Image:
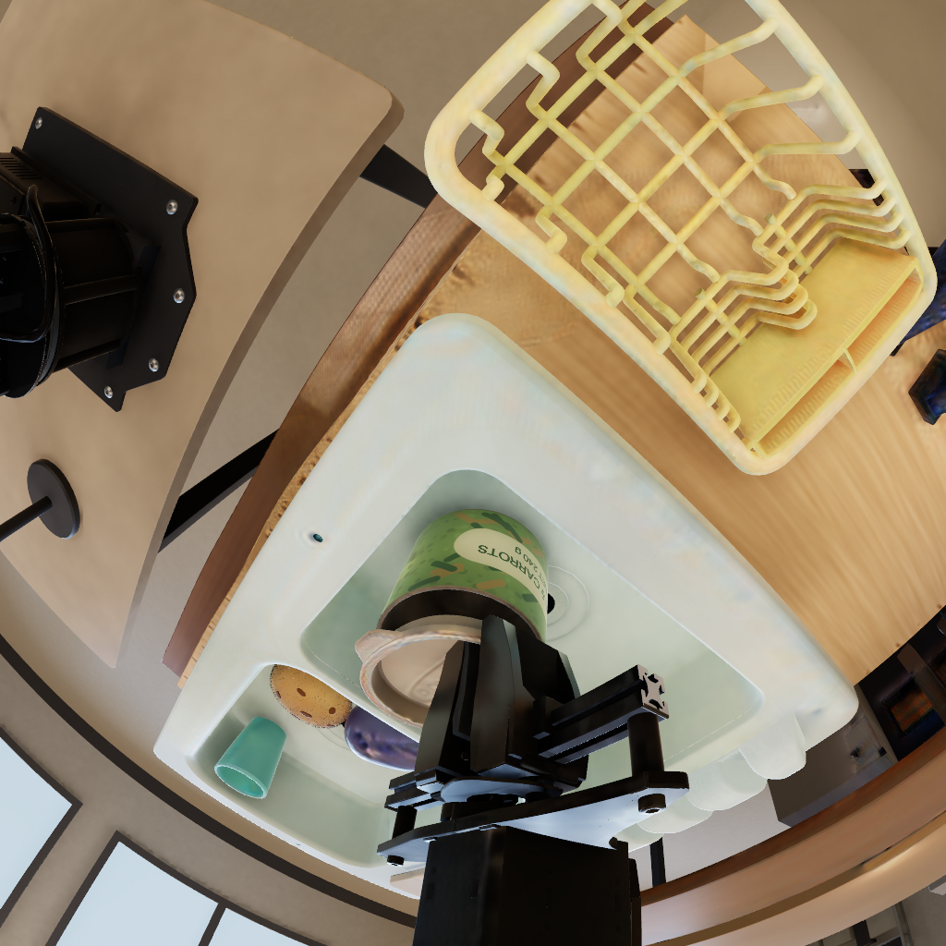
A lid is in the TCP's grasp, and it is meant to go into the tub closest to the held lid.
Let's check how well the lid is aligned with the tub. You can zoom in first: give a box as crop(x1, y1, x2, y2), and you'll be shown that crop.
crop(320, 500, 650, 830)
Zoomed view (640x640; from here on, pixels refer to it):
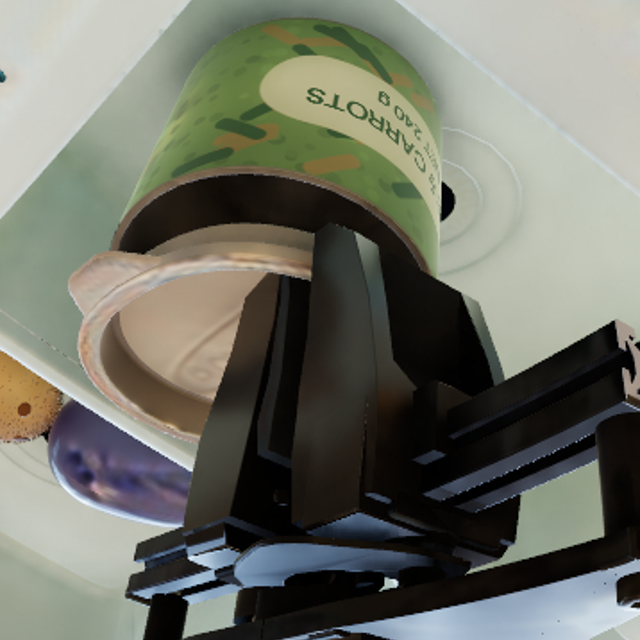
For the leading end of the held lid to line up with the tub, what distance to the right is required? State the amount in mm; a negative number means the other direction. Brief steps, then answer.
Leading end at (259, 326), tub at (268, 299)
Gap along the axis ≈ 7.1 mm
Pushed straight in, it lands at (266, 300)
Its miss has a component of 2.4 px to the left
Scale that way ≈ 5.38 px/mm
Offset = 2.4 / 5.38 = 0.4 mm
So: 0.4
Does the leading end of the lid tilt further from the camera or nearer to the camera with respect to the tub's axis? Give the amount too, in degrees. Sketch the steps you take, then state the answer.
If it were straight, the lid would be seen about 47° from end-on
It's seen about 55° from end-on
Its rear end leans 55 - 47 = 8° further from the camera, so its leading end points nearer to the camera
So: Nearer, 8°
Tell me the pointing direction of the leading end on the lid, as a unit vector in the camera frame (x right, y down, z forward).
[0.07, -0.52, 0.85]
